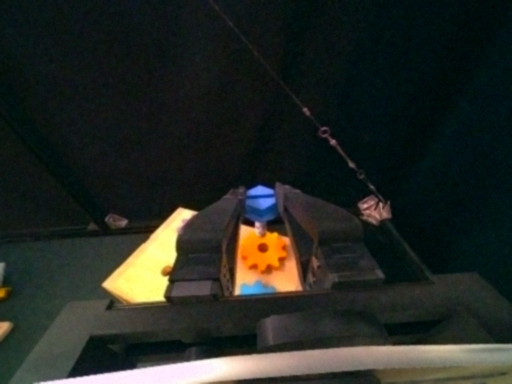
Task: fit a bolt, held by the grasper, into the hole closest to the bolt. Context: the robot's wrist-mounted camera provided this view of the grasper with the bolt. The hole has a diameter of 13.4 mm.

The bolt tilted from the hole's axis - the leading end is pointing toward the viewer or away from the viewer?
Away
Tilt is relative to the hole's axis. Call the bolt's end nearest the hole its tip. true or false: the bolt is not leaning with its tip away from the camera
false
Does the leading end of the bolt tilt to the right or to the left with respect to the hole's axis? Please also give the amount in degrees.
Left, 1 degree
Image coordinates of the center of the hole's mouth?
(263, 247)
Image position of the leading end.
(260, 234)
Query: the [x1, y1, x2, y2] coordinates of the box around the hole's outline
[257, 242, 269, 252]
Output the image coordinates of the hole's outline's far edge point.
(262, 242)
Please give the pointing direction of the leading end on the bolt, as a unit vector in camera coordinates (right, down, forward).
[0.02, 0.70, 0.72]
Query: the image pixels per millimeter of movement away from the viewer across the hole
0.8
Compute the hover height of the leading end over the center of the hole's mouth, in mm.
25.1 mm
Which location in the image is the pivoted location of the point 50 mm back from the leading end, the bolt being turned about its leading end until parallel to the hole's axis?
(259, 198)
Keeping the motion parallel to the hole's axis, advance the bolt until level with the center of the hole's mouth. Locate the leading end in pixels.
(261, 247)
